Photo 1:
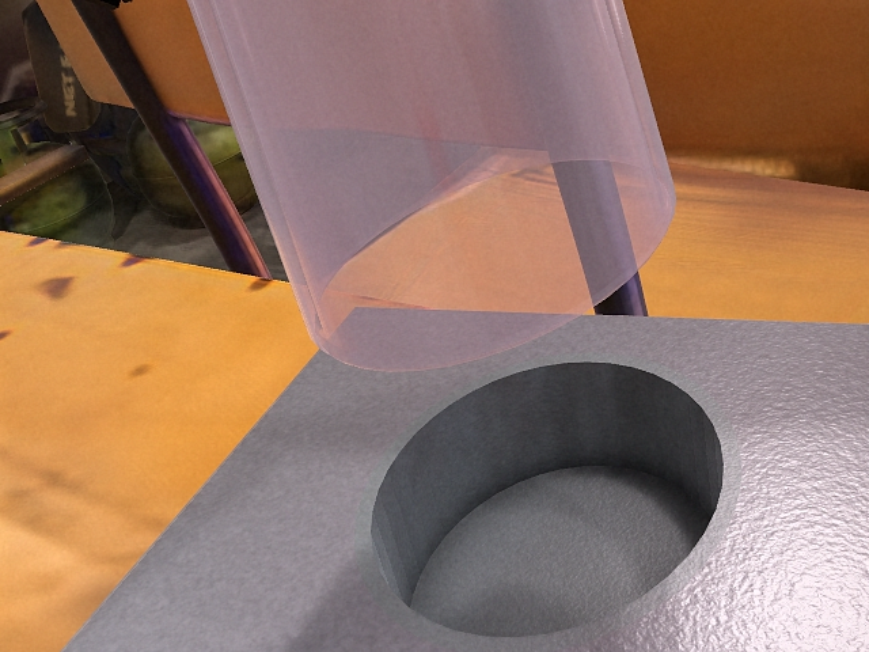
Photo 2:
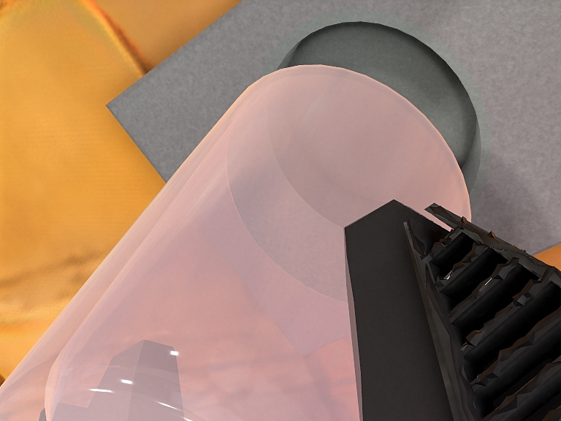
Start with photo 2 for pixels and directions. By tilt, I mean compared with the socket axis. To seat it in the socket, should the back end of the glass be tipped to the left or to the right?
right
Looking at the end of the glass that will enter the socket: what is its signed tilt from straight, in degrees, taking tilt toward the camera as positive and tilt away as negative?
4°
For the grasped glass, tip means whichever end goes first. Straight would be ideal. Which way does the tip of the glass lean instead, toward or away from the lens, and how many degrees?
Toward the lens, 4°
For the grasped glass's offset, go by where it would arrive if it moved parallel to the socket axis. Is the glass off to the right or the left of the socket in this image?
The left
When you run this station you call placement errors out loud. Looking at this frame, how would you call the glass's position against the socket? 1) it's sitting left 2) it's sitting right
1
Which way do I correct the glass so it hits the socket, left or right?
right
